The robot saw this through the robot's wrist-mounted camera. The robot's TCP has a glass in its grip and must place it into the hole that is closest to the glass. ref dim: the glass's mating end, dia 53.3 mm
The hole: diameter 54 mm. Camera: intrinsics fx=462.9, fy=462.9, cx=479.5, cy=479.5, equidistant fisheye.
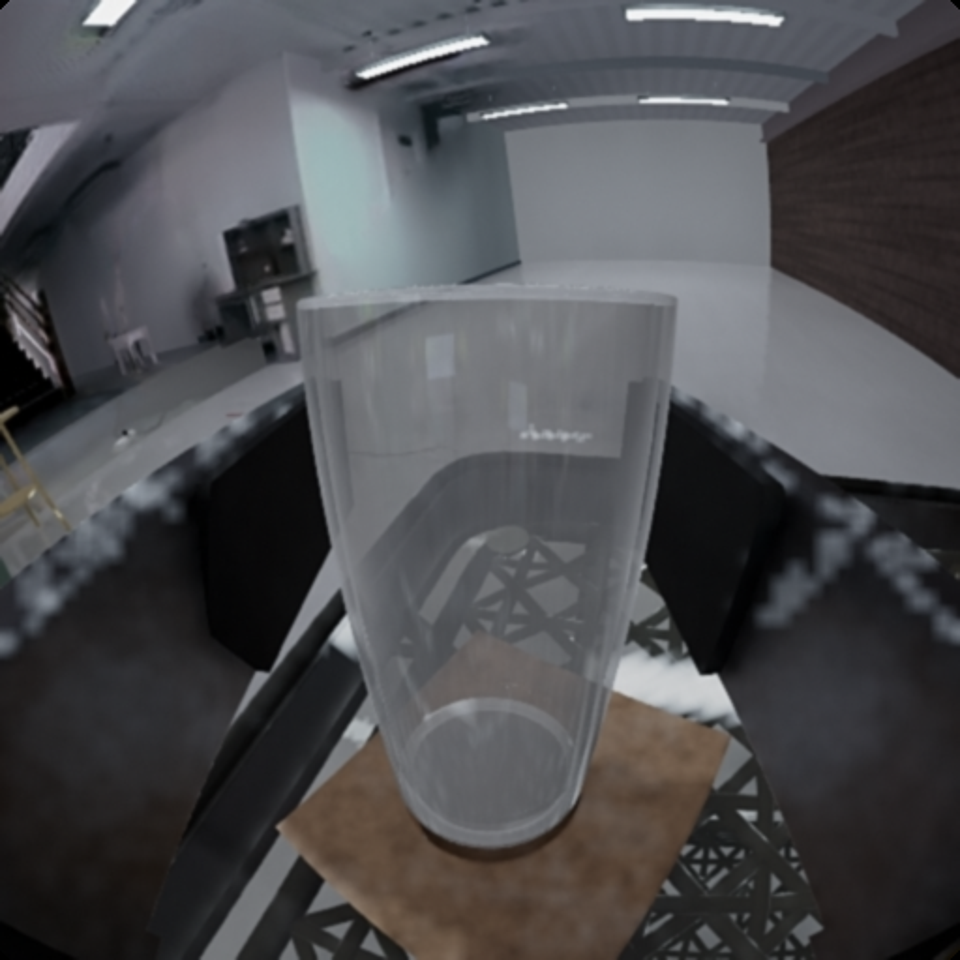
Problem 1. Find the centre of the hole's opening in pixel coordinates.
(491, 778)
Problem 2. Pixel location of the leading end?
(490, 770)
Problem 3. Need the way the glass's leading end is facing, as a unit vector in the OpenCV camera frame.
[0.02, 0.92, 0.38]
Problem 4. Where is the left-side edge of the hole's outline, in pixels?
(404, 798)
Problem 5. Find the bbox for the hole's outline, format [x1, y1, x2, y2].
[403, 705, 583, 861]
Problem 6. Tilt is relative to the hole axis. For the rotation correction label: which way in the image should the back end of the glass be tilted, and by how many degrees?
Left, 8.1°
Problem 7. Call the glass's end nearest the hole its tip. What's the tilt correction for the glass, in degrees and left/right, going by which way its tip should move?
8.1° right
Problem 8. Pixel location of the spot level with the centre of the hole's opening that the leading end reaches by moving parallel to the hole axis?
(492, 778)
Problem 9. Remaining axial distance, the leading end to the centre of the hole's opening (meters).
0.007 m
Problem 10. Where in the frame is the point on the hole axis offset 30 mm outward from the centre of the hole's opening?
(478, 735)
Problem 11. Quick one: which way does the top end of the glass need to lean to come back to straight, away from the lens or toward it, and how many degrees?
Toward the lens, 6.7°
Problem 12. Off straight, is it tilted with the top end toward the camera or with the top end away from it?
Top away
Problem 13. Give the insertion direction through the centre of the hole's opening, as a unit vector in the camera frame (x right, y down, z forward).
[0.13, 0.85, 0.51]
